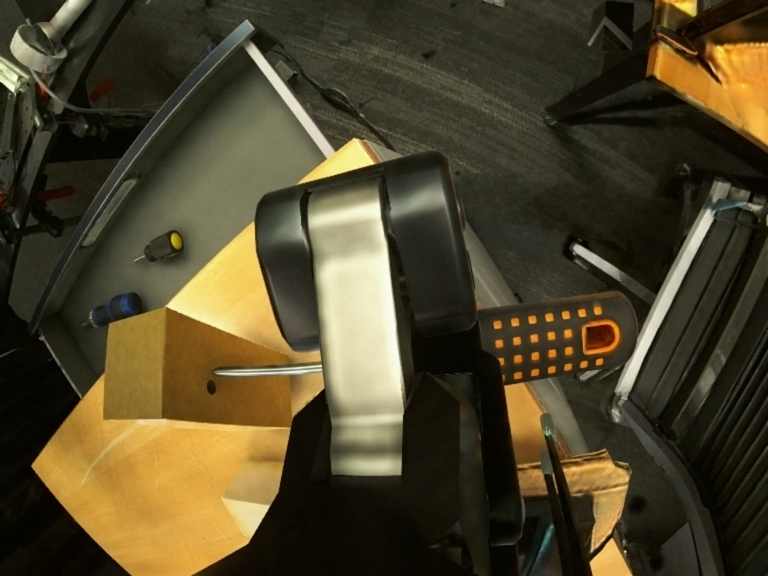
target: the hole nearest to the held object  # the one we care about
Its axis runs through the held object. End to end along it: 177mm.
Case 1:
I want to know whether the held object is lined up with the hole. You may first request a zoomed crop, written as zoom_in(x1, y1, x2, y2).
zoom_in(180, 340, 280, 440)
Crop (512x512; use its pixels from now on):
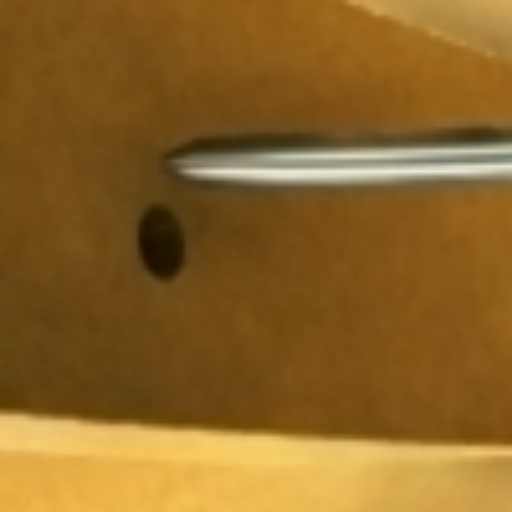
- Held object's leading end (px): [164, 164]
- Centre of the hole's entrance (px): [161, 242]
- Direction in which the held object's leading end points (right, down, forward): [-0.98, 0.13, 0.15]
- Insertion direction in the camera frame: [-0.95, 0.21, 0.23]
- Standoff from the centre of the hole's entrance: 1.5 mm
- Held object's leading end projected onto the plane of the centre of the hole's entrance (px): [151, 165]
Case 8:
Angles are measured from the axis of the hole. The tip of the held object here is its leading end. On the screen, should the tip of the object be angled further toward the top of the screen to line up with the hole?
No
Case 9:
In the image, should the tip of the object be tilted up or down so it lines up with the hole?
down
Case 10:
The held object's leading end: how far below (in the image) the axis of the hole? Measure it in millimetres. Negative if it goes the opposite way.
-6.8
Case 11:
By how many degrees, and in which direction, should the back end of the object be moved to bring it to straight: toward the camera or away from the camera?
5°, toward the camera
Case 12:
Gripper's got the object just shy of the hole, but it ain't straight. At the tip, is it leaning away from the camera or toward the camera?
Toward
